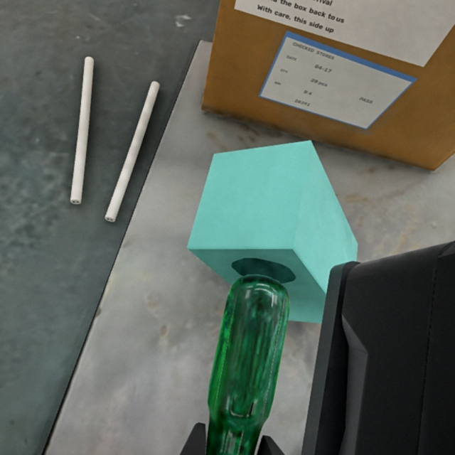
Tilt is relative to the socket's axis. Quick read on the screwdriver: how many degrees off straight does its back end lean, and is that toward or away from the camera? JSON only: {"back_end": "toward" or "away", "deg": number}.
{"back_end": "away", "deg": 13}
